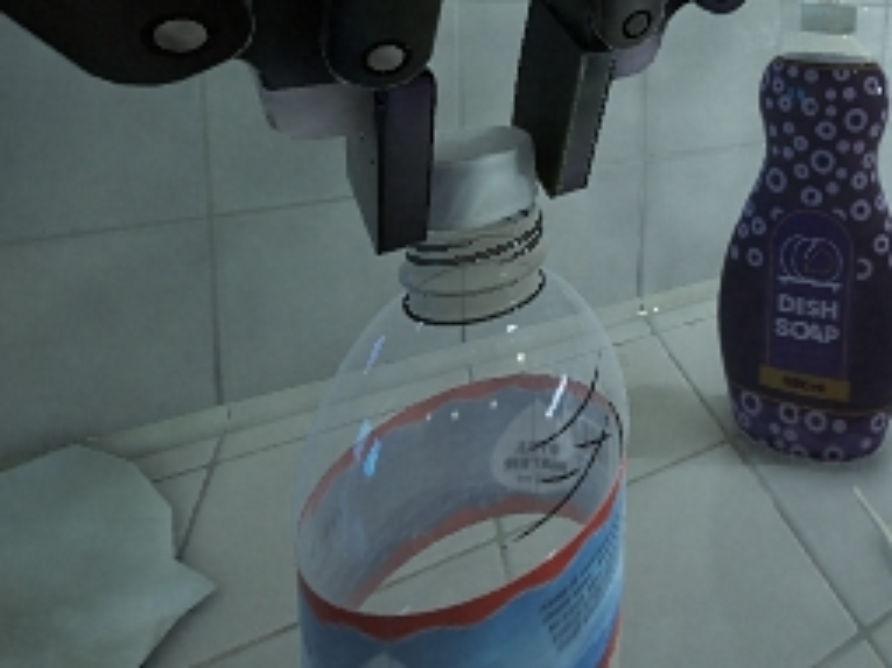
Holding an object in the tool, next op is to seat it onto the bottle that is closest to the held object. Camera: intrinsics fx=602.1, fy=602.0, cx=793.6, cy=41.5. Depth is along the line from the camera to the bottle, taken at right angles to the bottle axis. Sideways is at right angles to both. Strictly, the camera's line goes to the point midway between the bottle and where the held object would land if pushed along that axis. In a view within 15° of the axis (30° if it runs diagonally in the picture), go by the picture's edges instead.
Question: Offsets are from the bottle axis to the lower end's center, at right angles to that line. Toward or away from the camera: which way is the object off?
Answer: Toward the camera
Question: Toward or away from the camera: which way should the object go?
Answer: Away from the camera
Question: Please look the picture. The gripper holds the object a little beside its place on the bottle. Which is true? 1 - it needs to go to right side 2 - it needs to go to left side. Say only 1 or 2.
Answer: 1
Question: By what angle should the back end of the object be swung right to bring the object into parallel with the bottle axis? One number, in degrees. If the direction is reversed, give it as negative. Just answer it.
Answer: 4
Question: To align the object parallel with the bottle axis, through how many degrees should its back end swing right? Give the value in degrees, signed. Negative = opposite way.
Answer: 4
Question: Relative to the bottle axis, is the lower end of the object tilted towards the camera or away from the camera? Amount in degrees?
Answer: 0 deg
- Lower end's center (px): (469, 203)
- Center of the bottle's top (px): (476, 211)
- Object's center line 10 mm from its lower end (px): (464, 156)
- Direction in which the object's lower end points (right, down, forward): [0.01, 0.99, 0.14]
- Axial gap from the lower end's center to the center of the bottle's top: 3.0 mm
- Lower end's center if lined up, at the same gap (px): (476, 197)
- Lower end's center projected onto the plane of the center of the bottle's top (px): (469, 218)
